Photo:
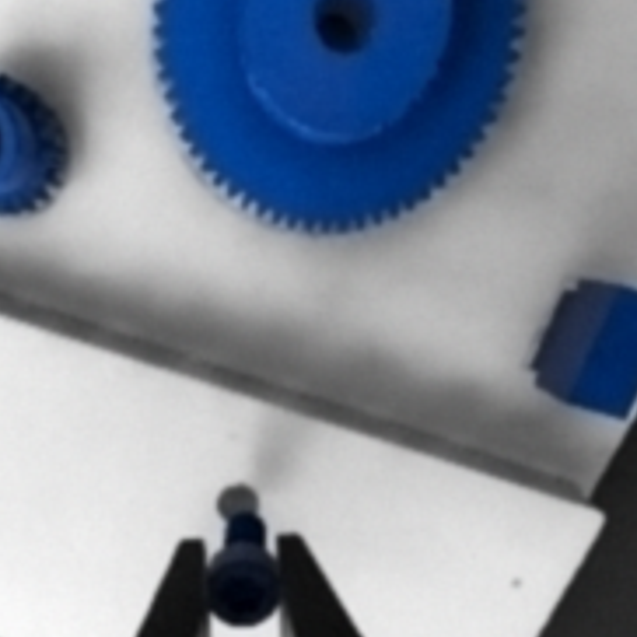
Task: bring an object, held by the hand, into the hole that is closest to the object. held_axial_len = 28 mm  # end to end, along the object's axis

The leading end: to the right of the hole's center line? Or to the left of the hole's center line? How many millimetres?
Right, 1.6 mm
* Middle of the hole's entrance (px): (238, 504)
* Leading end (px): (245, 529)
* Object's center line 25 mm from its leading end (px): (242, 586)
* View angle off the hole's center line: 21°
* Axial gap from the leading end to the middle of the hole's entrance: 8.5 mm
